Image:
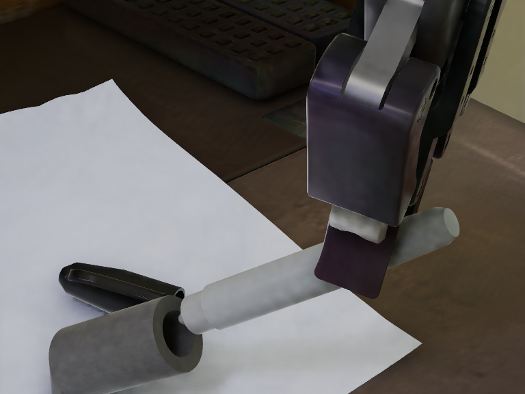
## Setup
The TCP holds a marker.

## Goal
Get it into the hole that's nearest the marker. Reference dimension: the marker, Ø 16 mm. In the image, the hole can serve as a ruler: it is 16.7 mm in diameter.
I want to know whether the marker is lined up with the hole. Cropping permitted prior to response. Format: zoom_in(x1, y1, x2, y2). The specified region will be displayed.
zoom_in(110, 164, 340, 394)
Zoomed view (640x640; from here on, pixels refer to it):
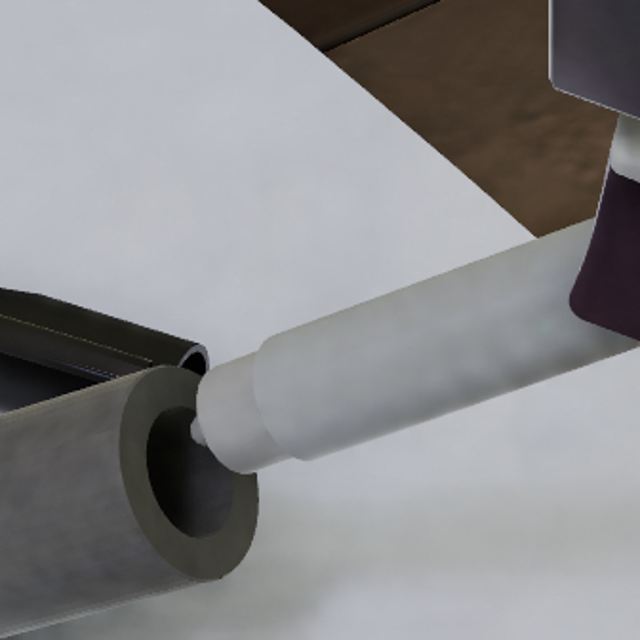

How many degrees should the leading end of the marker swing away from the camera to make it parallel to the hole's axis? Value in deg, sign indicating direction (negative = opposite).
-1

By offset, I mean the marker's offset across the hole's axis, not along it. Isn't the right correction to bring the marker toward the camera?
Yes

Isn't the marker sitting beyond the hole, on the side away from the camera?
Yes
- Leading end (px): (194, 433)
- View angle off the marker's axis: 52 degrees
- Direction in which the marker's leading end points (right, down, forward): [-0.78, 0.32, 0.53]
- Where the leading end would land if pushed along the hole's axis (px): (185, 436)
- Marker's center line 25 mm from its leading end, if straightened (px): (355, 385)
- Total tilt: 2 degrees
